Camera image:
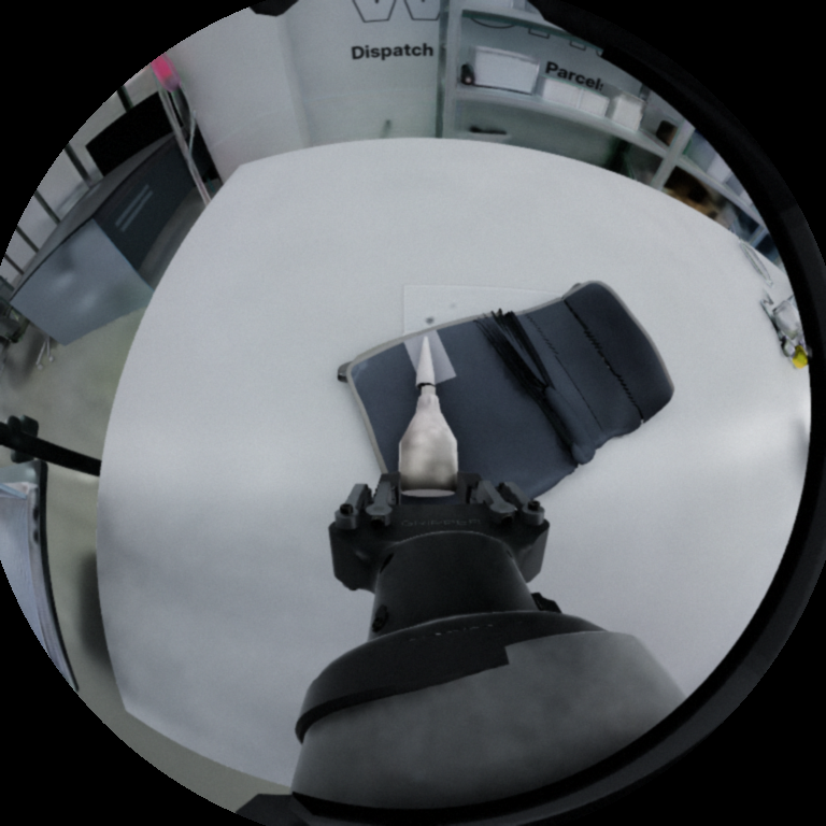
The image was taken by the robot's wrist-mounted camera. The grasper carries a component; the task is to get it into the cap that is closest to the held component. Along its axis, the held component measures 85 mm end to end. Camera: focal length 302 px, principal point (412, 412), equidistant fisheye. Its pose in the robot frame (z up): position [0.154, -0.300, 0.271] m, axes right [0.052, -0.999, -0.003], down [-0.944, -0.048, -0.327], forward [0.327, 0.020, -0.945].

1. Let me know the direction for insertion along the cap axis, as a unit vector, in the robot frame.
[1.00, 0.02, -0.06]
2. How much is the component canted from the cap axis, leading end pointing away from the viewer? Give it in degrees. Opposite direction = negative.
+1
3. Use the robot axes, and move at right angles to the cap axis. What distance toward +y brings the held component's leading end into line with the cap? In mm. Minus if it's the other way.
+2
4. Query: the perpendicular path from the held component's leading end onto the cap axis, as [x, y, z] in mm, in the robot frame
[-0.2, 2.4, -1.9]
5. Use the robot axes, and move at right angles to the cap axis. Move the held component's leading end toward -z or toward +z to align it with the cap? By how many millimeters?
-z, 2 mm
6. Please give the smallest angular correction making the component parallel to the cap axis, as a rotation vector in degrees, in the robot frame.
[0, -1, 0]
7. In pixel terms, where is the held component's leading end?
(428, 388)
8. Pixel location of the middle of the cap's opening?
(425, 386)
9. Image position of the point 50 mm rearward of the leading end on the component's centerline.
(428, 447)
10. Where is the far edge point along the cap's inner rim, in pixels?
(425, 390)
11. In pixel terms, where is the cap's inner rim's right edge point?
(433, 386)
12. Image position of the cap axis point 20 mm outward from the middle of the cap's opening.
(425, 409)
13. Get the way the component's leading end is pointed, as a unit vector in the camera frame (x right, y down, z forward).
[0.02, -0.92, 0.39]
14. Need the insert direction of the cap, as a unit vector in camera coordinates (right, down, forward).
[0.03, -0.92, 0.38]
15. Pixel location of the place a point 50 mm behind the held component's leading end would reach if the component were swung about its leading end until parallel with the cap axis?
(427, 447)
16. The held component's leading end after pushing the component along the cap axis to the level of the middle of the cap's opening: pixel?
(428, 385)
